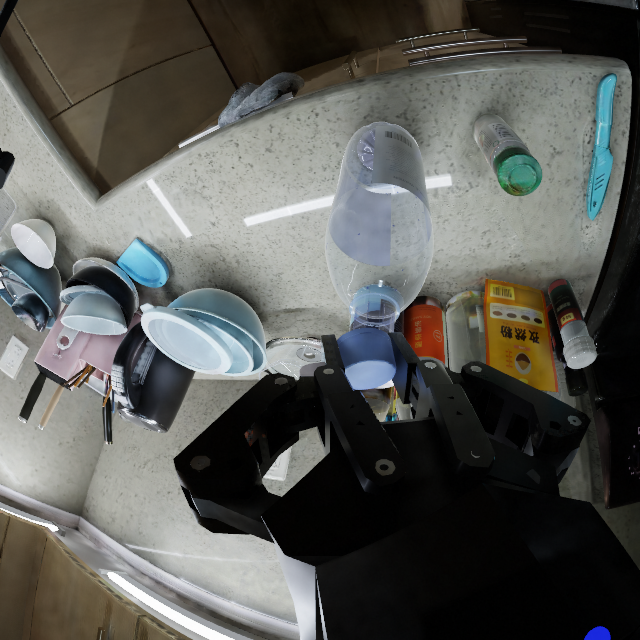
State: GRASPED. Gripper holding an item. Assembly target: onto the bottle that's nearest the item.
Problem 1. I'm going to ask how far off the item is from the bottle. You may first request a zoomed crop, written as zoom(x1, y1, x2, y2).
zoom(310, 270, 430, 390)
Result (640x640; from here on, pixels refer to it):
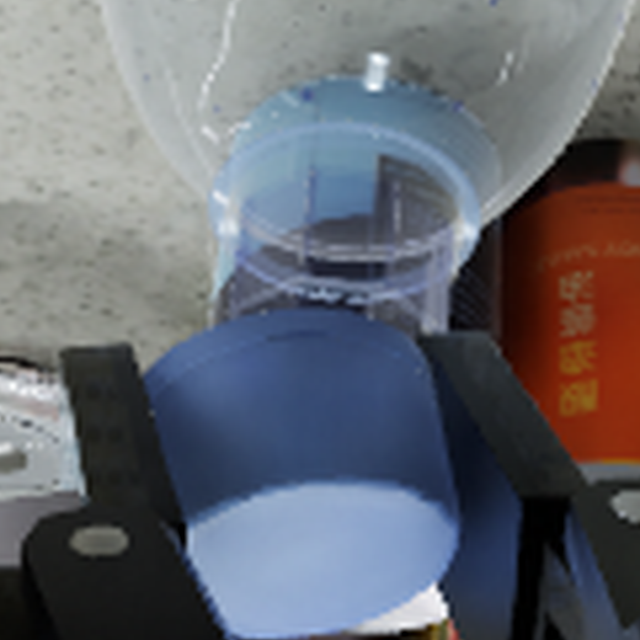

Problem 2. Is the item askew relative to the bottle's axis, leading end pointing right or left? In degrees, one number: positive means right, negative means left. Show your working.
Leading end at (280, 403)
10 mm back along its center line: (294, 489)
If it were straight, that would be at (270, 492)
The difference has a component of 23.3 px right
At about 10.58 px/mm, that's 23.3 / 10.58 = 2.2 mm
Its tail end leans asin(2.2 / 10) = 13° that way, so its leading end points left
Final answer: -13

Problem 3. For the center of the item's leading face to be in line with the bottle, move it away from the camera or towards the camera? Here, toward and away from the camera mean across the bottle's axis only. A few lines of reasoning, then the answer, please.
Leading end at (280, 403), bottle at (333, 344)
Gap along the axis ≈ 13.7 mm
Pushed straight on, it lands at (292, 291)
Its miss has a component of 49.1 px towards the camera
Scale that way ≈ 5.59 px/mm
Offset = 49.1 / 5.59 = 8.8 mm
Final answer: away

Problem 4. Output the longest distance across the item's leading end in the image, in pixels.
307

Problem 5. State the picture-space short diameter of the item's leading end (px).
176

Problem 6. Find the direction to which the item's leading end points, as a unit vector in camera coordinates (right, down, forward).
[-0.05, -0.76, 0.65]
